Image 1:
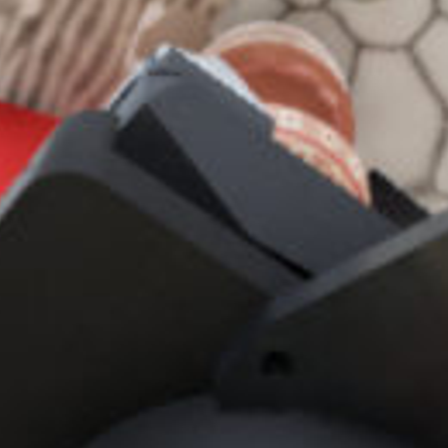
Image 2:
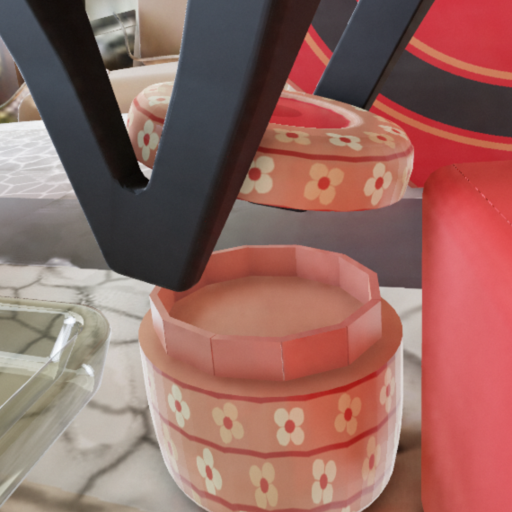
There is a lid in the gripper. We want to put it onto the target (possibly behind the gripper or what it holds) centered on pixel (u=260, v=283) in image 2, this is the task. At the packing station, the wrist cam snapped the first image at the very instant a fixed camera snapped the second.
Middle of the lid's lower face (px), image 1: [264, 191]
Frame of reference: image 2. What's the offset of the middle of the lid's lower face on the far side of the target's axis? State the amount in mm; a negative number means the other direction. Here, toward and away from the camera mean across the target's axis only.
0.7
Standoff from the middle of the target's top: 22.7 mm
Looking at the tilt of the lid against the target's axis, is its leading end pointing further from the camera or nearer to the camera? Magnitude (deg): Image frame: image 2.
3° further
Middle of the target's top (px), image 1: [264, 141]
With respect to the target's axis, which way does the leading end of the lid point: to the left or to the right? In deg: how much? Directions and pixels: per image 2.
15° left
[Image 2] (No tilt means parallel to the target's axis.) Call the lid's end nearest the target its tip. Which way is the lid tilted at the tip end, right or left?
Left
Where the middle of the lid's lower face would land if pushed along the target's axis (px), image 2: [269, 281]
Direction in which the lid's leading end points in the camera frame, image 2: [-0.12, 0.92, 0.37]
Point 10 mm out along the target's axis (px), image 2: [256, 230]
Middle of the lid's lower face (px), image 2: [259, 156]
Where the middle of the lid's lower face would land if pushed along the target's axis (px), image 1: [265, 148]
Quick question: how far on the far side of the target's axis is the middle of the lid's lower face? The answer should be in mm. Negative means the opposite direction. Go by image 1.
1.6
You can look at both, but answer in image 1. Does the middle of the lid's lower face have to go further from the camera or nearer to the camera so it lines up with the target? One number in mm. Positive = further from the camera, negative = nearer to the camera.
-1.6
